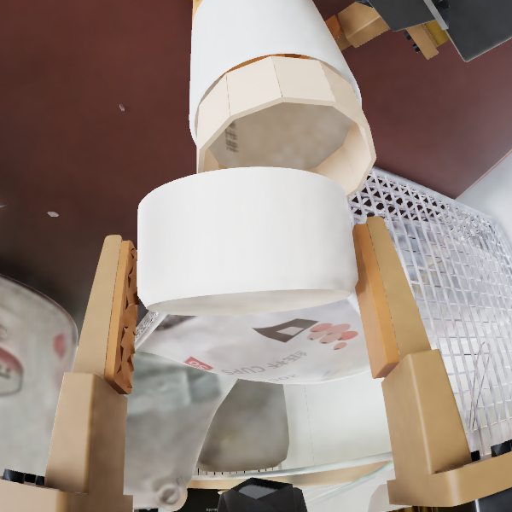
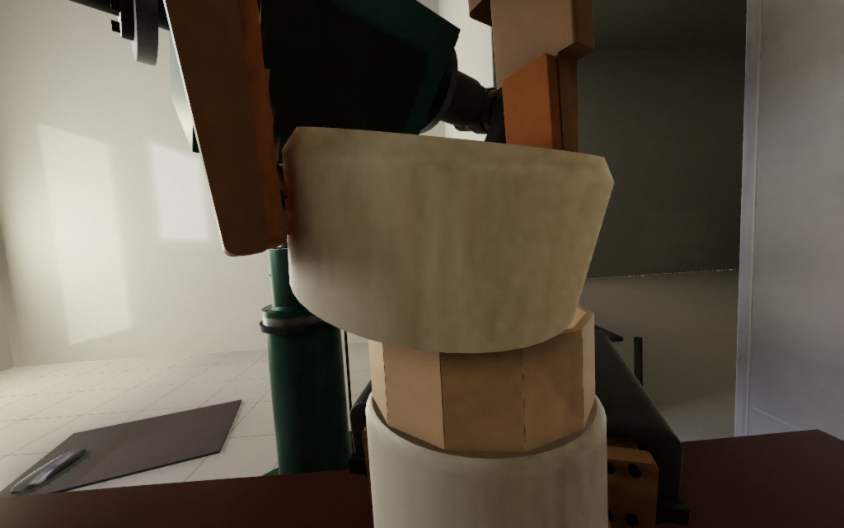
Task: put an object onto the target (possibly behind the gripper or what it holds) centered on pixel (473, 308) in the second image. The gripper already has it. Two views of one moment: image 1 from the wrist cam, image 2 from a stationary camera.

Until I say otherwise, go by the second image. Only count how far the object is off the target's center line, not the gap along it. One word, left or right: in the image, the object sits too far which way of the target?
left
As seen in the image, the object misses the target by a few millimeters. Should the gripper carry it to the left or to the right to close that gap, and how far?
To the right, 8.2 mm
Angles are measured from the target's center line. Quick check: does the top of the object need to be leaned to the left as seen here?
Yes.
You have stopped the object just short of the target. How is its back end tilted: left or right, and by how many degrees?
Right, 10°
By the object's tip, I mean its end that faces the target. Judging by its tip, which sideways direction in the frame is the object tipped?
Left
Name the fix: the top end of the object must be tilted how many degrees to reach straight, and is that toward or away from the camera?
15 degrees away from the camera
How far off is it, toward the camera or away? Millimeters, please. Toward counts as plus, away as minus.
+10.1 mm
